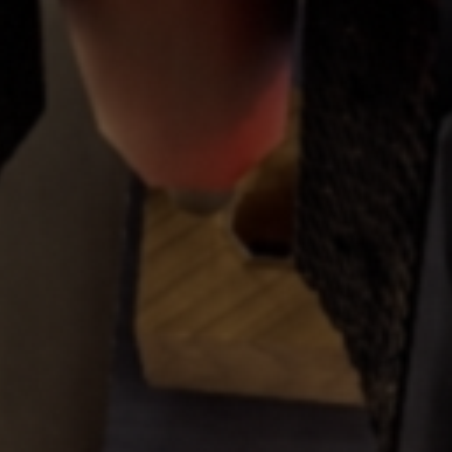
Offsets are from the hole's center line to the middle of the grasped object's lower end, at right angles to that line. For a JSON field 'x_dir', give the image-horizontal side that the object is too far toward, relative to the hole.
left
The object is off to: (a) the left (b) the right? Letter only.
a
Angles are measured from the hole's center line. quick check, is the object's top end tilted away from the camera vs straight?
no
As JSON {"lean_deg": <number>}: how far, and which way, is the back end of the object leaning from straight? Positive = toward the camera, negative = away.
{"lean_deg": 5}
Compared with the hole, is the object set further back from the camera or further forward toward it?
Further back
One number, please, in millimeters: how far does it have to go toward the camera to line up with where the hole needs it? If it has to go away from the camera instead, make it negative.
+3.3 mm
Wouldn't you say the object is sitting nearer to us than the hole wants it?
No
